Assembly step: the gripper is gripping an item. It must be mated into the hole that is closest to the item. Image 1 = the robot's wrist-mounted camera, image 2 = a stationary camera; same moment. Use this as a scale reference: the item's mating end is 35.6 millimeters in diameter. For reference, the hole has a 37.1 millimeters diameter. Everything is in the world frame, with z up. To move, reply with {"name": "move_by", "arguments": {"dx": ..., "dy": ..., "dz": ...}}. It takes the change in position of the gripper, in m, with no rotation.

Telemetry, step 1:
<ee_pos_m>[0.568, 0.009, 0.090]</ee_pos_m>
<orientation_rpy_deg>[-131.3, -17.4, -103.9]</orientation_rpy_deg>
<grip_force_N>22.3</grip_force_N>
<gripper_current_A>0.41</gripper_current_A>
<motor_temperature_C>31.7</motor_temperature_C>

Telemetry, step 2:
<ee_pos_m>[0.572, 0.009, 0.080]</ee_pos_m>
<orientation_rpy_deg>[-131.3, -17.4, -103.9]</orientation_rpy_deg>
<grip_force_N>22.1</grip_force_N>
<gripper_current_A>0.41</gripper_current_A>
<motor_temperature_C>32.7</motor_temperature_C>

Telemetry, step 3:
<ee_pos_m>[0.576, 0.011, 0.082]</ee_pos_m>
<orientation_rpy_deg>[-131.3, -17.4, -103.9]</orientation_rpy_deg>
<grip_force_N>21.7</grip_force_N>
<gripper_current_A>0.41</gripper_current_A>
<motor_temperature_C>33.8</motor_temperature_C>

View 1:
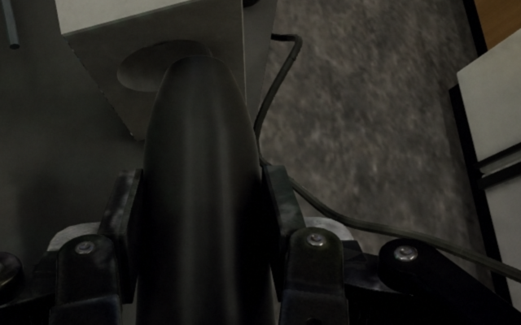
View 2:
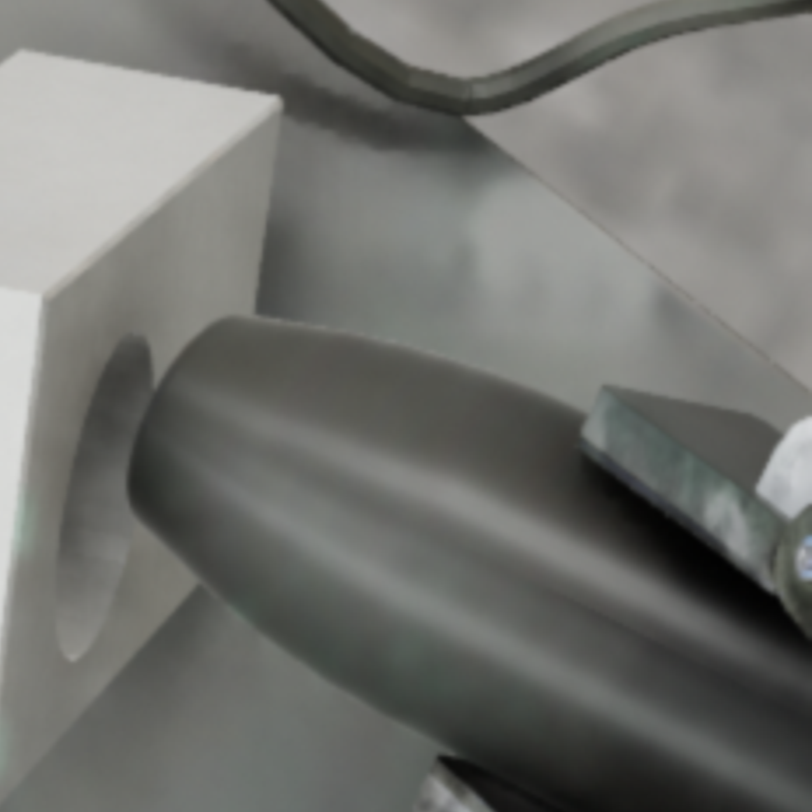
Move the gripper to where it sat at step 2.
{"name": "move_by", "arguments": {"dx": -0.004, "dy": -0.002, "dz": -0.002}}
